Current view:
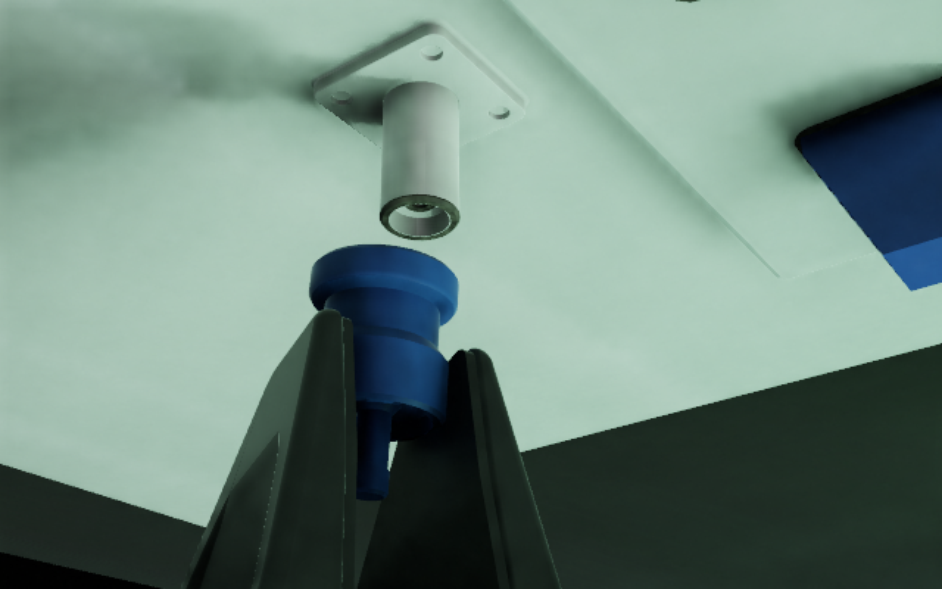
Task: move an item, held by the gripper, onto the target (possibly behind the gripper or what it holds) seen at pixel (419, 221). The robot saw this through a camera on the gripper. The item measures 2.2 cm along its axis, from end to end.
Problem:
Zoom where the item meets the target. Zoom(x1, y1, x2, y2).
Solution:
zoom(120, 90, 580, 550)
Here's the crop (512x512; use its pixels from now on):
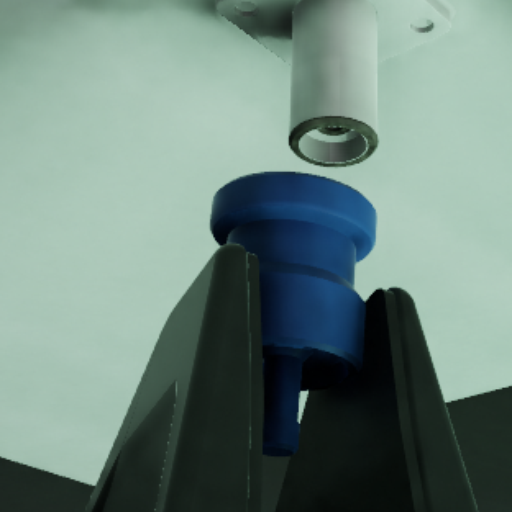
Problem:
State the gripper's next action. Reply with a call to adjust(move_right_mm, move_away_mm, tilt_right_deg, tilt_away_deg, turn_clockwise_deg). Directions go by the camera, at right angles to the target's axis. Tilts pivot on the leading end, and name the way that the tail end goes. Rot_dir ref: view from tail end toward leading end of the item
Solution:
adjust(3.3, 2.7, 3, -4, 0)
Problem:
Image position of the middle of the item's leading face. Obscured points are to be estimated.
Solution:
(295, 205)
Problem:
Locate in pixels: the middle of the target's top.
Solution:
(333, 145)
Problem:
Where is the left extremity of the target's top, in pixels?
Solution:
(287, 144)
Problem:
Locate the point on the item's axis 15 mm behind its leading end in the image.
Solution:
(281, 367)
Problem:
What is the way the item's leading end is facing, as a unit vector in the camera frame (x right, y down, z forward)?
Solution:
[0.04, -0.91, 0.42]
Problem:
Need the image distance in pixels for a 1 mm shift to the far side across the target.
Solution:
5.7
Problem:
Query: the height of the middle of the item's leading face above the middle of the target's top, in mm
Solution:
8 mm
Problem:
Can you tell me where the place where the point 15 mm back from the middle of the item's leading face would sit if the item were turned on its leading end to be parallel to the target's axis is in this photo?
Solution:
(291, 363)
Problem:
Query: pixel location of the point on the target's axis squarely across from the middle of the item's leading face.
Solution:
(332, 221)
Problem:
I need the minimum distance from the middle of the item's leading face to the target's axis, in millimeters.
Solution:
4 mm
